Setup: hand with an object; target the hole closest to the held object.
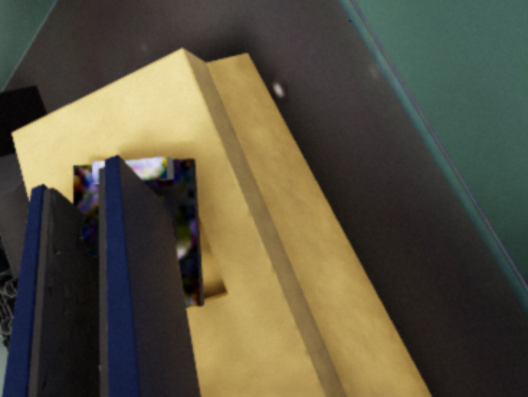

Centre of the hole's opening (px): [142, 244]
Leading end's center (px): [135, 229]
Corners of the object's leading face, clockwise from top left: [77, 166], [195, 159], [204, 305], [79, 297]
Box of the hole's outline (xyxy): [69, 156, 228, 332]
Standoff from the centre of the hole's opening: 4.1 mm
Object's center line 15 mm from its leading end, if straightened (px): [112, 232]
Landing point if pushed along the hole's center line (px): [141, 229]

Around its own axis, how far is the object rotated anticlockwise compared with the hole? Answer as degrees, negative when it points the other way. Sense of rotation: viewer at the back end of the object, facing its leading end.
-18

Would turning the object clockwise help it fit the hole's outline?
No.

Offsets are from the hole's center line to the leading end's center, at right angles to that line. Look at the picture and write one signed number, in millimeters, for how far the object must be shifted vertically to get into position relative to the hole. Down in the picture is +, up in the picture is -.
+4.2 mm

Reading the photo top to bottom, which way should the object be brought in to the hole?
Toward the bottom
